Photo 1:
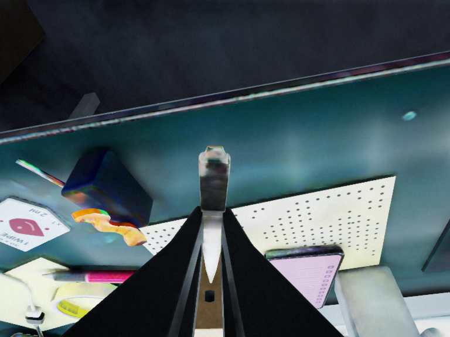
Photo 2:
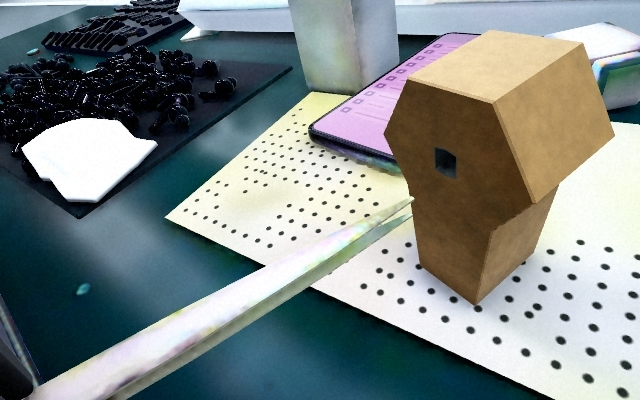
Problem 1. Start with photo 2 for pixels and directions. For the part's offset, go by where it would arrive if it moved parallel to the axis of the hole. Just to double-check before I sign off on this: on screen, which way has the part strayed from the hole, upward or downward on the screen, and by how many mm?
Downward, 4.3 mm

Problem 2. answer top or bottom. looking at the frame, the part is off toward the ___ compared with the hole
bottom

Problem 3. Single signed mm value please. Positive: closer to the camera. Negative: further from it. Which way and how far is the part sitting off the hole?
-6.3

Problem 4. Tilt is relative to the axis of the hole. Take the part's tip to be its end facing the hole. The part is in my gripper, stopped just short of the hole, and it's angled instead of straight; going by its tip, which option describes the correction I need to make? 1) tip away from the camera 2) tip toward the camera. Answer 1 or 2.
2

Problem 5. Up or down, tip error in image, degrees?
Down 6°

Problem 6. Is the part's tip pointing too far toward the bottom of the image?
Yes
